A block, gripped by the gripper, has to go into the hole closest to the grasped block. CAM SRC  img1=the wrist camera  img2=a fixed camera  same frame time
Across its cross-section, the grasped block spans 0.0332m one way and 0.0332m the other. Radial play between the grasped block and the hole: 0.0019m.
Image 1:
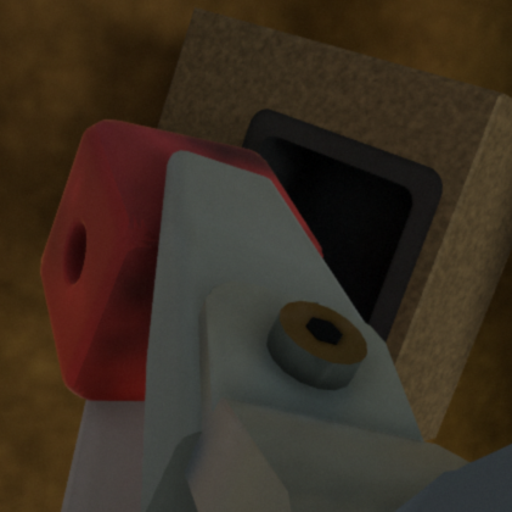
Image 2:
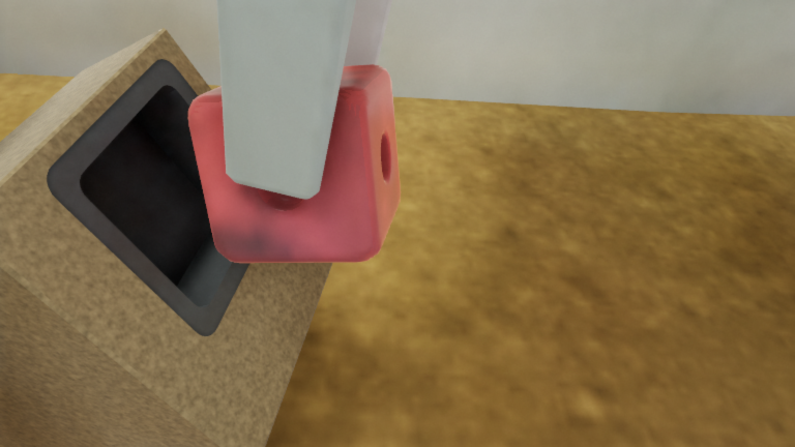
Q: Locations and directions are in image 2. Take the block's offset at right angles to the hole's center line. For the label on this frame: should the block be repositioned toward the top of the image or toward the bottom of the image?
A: Bottom
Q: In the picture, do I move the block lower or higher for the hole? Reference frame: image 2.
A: Move it lower in the picture.
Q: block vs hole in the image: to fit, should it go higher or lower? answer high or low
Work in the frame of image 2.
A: low
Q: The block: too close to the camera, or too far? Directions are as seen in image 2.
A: Too far
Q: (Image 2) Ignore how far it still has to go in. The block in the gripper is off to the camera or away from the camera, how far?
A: Away from the camera, 4 mm.
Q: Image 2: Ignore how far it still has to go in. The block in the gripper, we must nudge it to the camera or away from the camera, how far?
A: To the camera, 4 mm.
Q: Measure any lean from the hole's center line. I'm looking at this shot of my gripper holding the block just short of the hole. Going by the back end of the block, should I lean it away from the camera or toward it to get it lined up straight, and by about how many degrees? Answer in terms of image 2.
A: Toward the camera, 13°
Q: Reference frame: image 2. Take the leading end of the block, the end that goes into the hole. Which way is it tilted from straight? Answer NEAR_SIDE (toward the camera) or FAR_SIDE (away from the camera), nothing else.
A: NEAR_SIDE
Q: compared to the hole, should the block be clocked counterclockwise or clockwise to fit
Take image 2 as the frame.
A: counterclockwise
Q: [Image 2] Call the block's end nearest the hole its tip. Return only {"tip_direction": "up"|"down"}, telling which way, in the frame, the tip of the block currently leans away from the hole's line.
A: {"tip_direction": "up"}
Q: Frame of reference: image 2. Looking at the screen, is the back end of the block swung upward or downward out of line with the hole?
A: downward
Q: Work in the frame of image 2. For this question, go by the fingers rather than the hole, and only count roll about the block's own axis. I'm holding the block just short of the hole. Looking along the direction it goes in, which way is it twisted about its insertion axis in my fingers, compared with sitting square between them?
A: Clockwise
